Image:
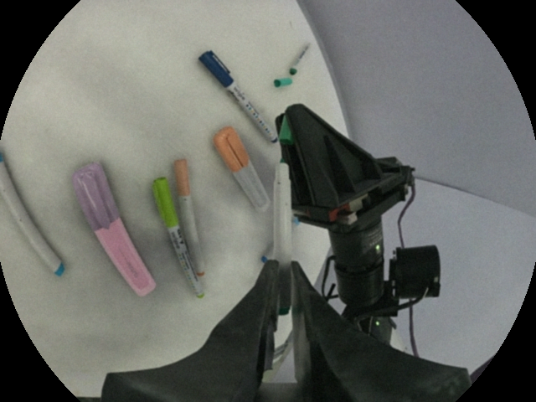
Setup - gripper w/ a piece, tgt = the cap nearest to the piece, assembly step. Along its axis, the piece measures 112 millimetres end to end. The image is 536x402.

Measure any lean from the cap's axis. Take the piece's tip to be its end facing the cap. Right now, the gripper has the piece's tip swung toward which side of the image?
Left
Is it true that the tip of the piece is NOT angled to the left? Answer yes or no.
no
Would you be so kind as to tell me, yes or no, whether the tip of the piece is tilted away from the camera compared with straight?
Yes
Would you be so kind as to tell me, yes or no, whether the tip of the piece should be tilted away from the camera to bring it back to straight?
No
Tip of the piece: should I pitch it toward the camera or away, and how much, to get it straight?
Toward, 14°
